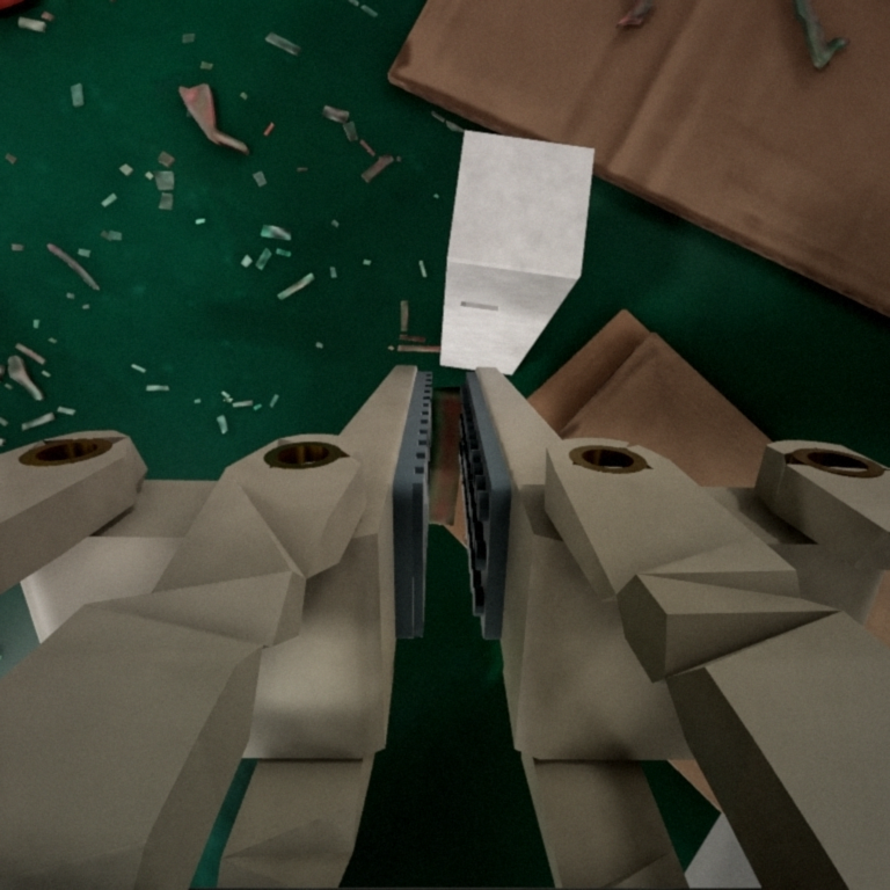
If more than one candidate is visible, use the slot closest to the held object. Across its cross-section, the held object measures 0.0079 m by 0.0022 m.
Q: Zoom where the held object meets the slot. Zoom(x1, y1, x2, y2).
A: zoom(280, 240, 580, 540)
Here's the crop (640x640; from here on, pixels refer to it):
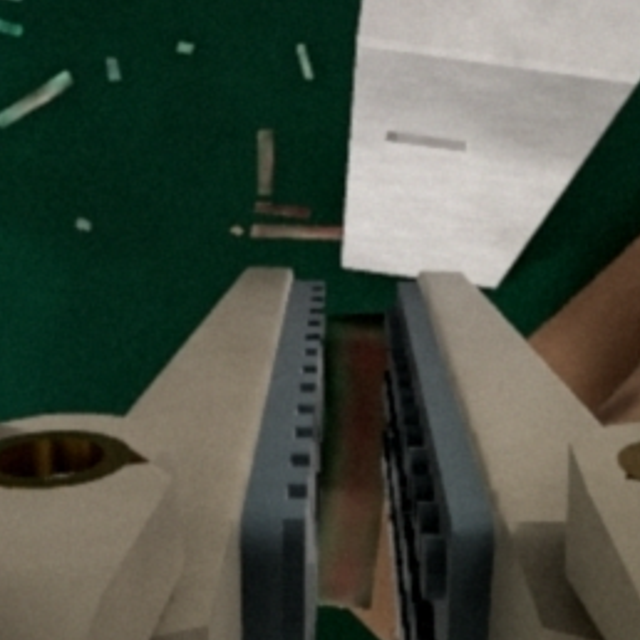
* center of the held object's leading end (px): (368, 308)
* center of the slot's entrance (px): (427, 141)
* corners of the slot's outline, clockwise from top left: (386, 130), (470, 142), (466, 152), (385, 141)
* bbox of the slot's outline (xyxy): [385, 130, 470, 152]
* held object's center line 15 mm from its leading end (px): (351, 457)
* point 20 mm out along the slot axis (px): (402, 328)
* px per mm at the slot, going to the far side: 3.6
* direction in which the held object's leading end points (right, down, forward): [0.11, -0.99, 0.10]
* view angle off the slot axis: 69 deg
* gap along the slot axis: 19.1 mm
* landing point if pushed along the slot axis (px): (392, 125)
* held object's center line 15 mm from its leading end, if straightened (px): (348, 457)
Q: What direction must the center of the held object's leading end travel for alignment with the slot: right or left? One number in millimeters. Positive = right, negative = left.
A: 3.7
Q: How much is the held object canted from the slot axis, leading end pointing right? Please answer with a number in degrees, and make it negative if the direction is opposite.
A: -1
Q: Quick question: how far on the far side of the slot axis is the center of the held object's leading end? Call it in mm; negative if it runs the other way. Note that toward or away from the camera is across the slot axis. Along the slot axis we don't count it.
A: -3.3
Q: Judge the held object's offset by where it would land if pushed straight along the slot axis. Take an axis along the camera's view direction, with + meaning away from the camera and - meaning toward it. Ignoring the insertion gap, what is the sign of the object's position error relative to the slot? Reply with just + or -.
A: -
